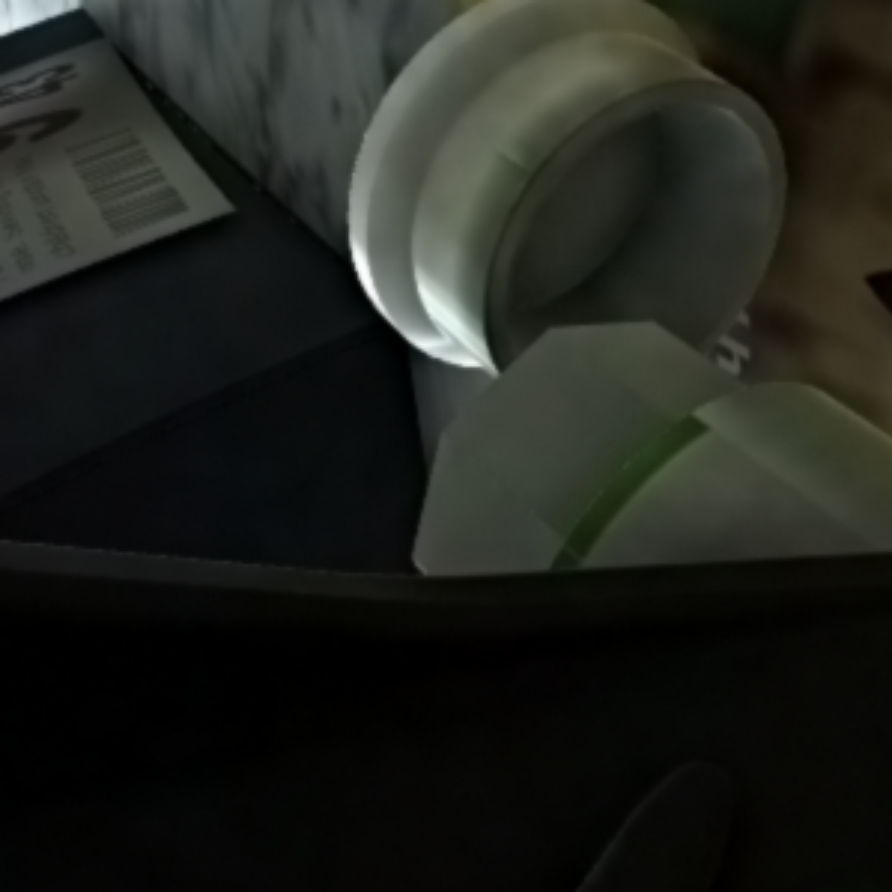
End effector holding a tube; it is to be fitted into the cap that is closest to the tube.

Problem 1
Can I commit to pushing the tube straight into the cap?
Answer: No. Tilt the tube's rear end 2° toward the bottom of the picture, pivoting on its leading end. Move the tube 15.9 mm toward the top of the picture and 5.6 mm further from the camera. Then push it straight in.
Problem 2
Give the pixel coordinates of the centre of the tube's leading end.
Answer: [556, 471]
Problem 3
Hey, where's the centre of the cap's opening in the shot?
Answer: [645, 256]
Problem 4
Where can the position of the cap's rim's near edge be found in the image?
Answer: [559, 169]
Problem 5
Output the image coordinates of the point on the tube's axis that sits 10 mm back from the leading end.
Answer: [652, 551]
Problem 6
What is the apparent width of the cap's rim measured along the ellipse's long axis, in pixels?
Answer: 333 px
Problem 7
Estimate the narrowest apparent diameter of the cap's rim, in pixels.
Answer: 219 px
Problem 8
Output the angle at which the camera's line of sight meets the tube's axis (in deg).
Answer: 53°
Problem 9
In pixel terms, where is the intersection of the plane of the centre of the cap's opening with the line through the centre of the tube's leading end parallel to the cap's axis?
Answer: [470, 391]
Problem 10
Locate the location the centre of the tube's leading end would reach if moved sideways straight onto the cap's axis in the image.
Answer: [739, 324]
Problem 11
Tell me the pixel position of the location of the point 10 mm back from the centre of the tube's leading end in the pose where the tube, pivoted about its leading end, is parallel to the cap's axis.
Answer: [646, 555]
